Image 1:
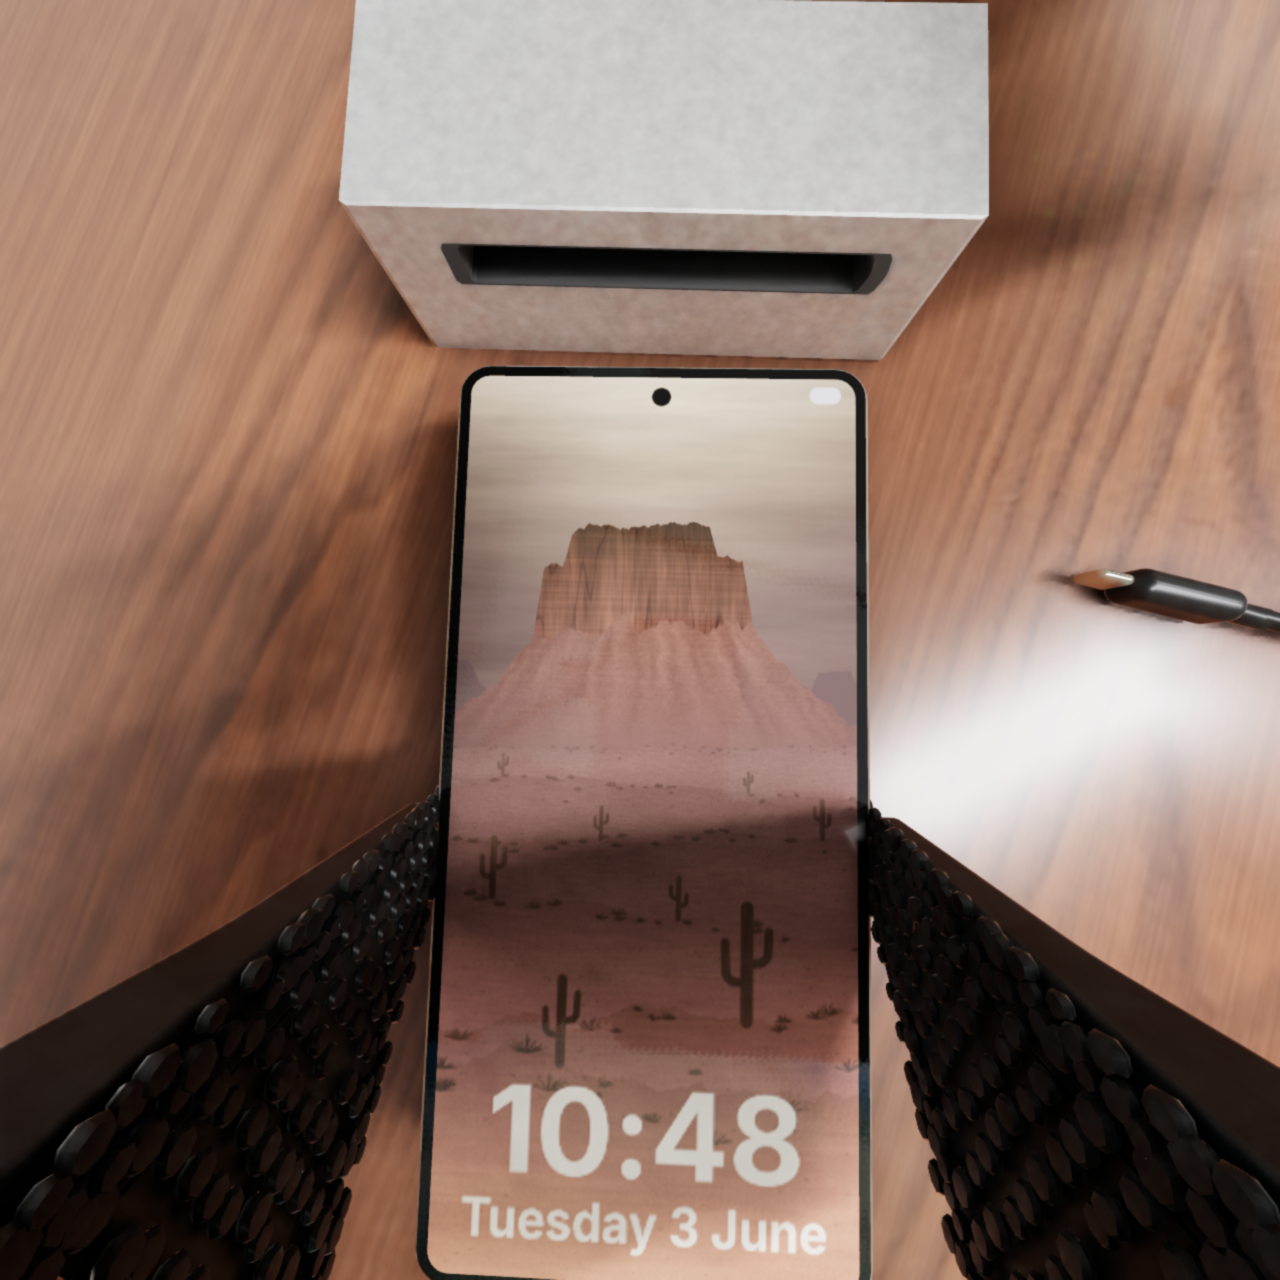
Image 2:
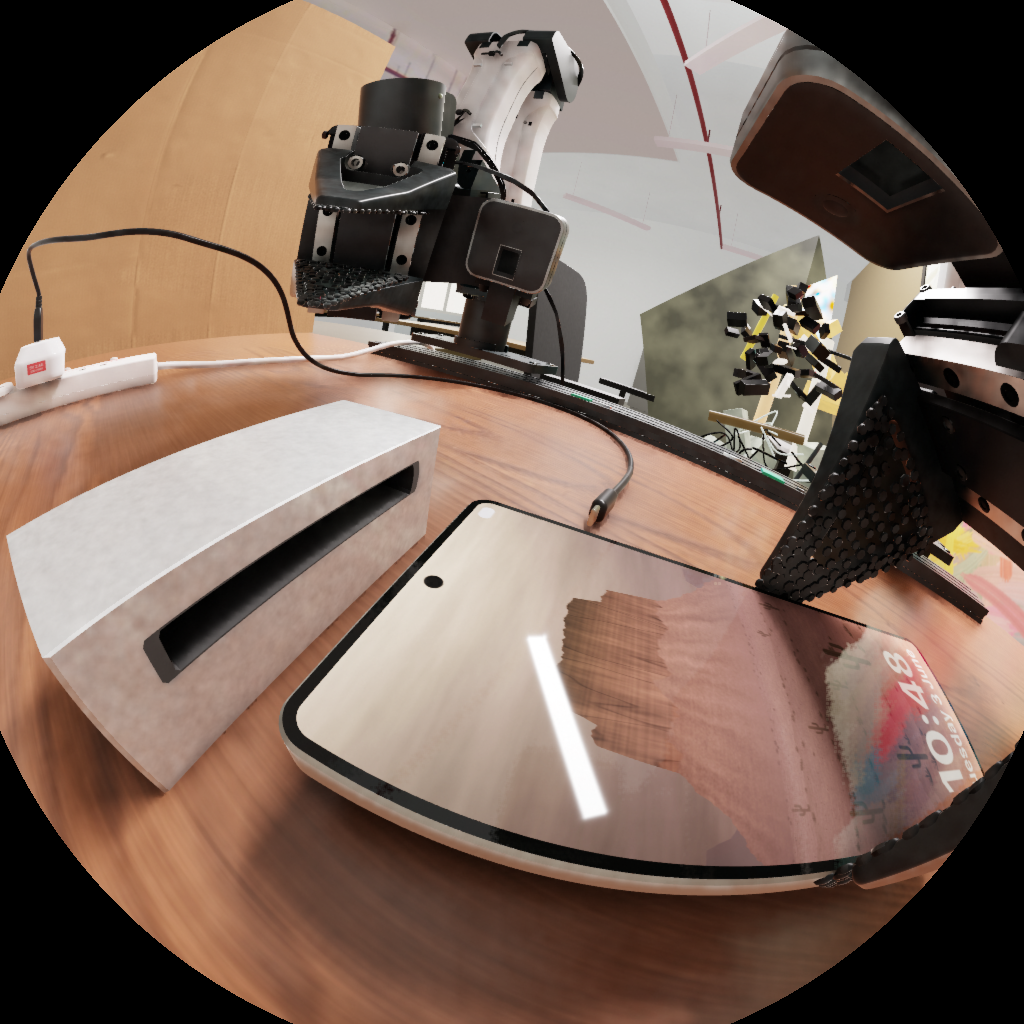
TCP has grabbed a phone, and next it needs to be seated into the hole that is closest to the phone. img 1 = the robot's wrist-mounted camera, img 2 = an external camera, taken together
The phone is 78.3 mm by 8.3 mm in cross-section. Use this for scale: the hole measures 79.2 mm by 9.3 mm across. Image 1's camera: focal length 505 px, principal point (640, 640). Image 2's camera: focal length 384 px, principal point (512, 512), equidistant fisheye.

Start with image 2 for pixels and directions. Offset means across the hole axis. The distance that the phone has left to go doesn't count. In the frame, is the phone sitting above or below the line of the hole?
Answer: Below
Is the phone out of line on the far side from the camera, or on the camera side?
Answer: On the far side from the camera, 2 mm.
